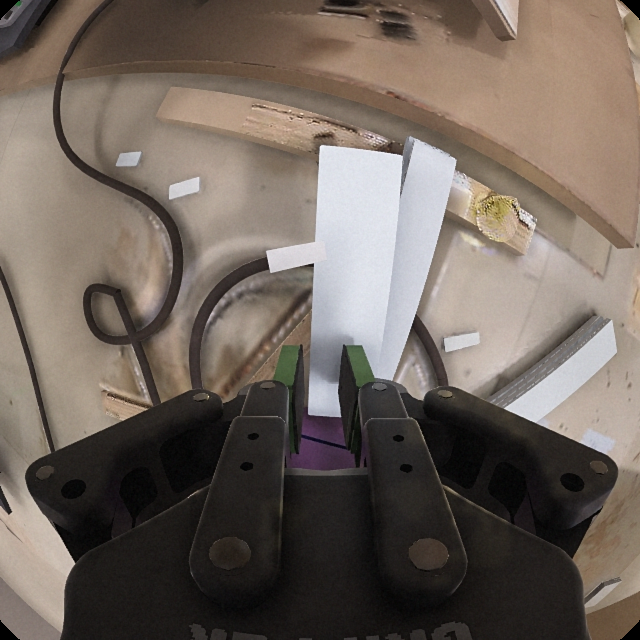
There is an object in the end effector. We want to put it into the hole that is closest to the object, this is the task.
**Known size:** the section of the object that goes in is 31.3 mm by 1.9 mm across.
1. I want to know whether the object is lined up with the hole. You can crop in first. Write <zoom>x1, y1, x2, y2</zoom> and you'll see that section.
<zoom>170, 130, 560, 520</zoom>
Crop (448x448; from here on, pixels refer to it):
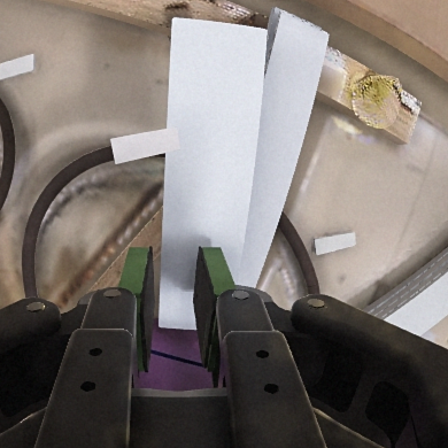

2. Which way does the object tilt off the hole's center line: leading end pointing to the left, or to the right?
Right

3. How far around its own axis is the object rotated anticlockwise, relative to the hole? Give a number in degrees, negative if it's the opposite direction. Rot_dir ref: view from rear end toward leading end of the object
+2

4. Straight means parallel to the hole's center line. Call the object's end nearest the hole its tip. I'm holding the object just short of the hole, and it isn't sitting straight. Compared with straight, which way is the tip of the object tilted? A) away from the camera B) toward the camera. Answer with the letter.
A

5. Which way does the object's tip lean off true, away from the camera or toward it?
Away

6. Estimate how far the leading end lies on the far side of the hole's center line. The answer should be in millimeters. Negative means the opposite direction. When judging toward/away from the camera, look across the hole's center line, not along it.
+14.2
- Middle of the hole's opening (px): [185, 360]
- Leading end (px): [193, 329]
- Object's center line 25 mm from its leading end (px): [198, 279]
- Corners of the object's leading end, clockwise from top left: [158, 326], [228, 329], [228, 331], [158, 328]
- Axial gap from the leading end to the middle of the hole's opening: 7.6 mm
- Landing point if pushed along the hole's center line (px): [188, 343]
